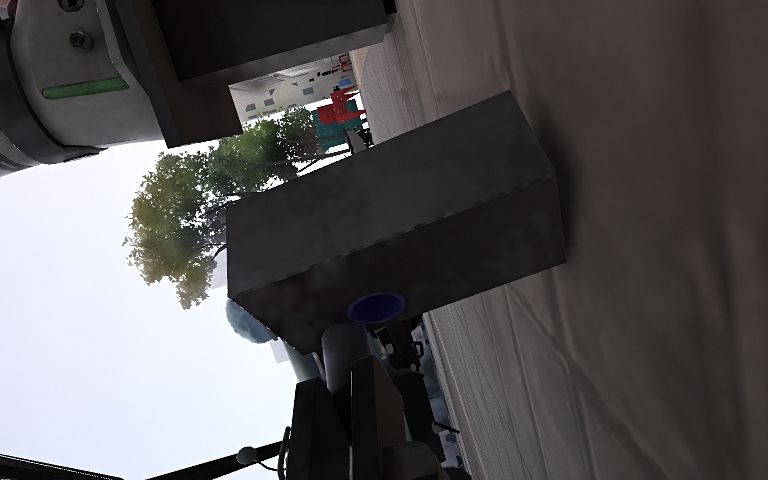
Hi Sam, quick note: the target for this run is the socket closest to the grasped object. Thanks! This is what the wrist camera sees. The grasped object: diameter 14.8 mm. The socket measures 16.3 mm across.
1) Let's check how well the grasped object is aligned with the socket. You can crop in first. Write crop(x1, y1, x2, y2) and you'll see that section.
crop(230, 260, 430, 460)
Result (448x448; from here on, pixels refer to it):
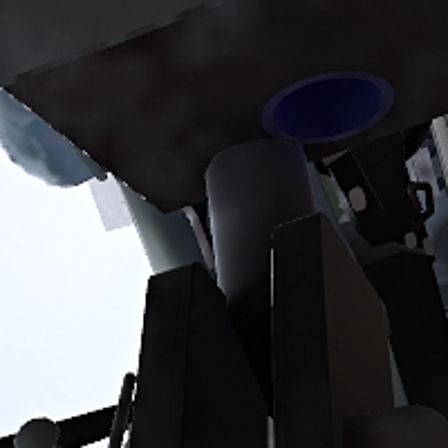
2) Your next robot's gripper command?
Shift the grasped object 11.5 mm to the right and 3.0 mm toward the viewer. Then push it straight in.
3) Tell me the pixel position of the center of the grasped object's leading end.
(255, 155)
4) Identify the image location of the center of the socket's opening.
(328, 109)
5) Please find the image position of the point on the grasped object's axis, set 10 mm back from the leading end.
(265, 218)
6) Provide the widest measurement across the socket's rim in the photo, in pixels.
113
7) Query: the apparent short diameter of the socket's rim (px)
56
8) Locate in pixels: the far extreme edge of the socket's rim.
(331, 136)
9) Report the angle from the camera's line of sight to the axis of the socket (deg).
60
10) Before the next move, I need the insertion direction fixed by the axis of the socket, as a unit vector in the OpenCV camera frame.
[-0.20, -0.78, 0.60]
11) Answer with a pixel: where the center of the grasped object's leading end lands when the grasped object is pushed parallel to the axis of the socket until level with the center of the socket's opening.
(252, 135)
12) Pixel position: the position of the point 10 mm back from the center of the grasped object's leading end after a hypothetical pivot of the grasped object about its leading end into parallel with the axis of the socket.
(266, 218)
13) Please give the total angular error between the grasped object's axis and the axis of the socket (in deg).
1
